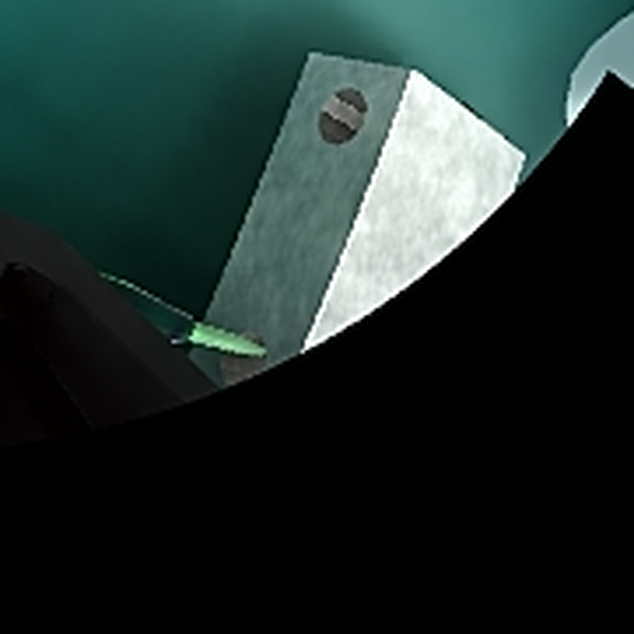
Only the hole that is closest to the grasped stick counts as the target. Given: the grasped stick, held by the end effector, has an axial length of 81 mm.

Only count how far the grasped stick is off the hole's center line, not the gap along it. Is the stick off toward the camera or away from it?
toward
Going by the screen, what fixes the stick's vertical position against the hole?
Bring it lower
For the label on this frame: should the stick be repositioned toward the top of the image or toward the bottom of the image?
Bottom
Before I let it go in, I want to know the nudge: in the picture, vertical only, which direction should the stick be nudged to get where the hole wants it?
Down
